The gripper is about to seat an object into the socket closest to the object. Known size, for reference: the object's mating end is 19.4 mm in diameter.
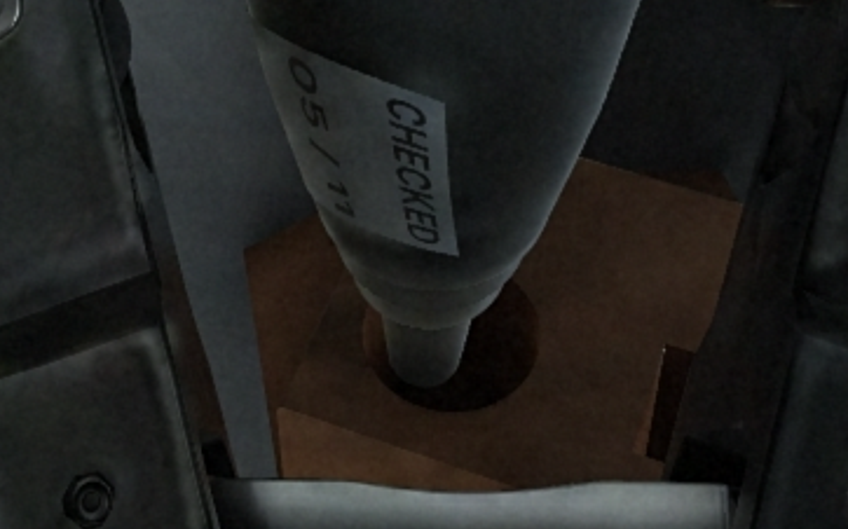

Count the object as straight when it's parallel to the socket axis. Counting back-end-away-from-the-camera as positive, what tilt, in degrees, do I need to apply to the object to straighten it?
9 degrees
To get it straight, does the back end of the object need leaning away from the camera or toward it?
Away from the camera
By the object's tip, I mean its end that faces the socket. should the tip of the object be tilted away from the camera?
no
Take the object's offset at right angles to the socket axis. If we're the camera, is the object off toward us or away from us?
toward us
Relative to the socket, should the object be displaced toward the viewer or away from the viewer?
Away from the viewer
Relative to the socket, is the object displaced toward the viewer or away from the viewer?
Toward the viewer
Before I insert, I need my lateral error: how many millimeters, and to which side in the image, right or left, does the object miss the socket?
4 mm, left
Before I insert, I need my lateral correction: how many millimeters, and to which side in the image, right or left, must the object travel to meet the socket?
4 mm, right
